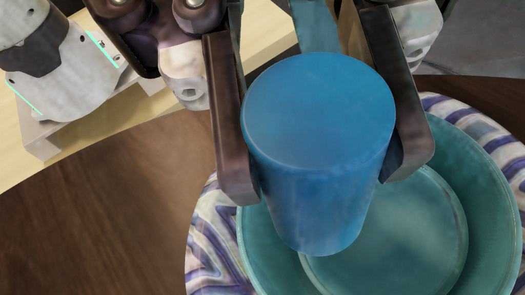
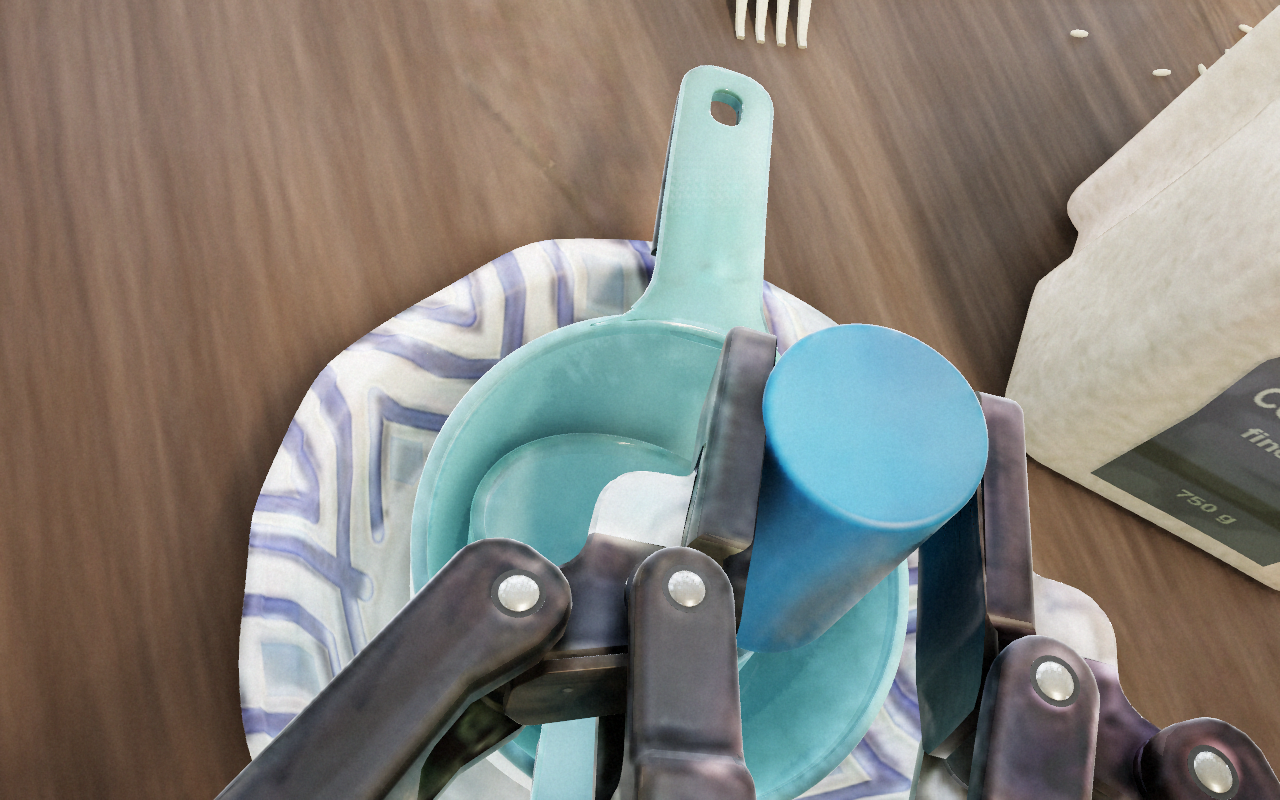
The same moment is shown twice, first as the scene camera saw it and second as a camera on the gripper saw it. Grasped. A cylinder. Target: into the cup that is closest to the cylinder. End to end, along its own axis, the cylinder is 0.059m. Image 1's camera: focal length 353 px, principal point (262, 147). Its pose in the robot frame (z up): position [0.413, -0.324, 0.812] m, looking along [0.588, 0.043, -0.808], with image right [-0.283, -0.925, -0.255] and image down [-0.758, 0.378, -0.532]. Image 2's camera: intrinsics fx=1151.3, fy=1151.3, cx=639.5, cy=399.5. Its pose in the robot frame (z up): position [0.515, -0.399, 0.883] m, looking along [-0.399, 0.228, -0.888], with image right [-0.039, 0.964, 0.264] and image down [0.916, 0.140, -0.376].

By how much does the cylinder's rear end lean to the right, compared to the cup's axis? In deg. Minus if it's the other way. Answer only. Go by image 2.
-5
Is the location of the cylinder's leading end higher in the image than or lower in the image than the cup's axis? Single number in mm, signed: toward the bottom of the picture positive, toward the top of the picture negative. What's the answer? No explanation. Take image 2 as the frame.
3
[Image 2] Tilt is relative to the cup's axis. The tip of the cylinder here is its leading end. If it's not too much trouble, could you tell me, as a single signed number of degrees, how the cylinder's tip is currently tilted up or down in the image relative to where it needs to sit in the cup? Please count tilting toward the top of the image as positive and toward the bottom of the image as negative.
-5°
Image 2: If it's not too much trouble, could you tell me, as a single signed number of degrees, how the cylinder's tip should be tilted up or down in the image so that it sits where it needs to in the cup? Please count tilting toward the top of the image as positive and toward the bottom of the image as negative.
+5°
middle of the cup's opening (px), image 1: (361, 205)
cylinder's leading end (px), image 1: (317, 212)
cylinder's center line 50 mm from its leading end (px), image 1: (314, 132)
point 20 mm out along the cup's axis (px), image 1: (359, 178)
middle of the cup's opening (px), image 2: (676, 548)
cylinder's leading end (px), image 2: (761, 569)
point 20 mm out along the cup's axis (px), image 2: (713, 515)
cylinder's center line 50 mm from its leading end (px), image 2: (857, 449)
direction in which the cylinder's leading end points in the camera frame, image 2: [-0.17, 0.46, 0.87]
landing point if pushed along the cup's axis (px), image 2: (756, 572)
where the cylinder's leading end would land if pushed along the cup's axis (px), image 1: (317, 214)
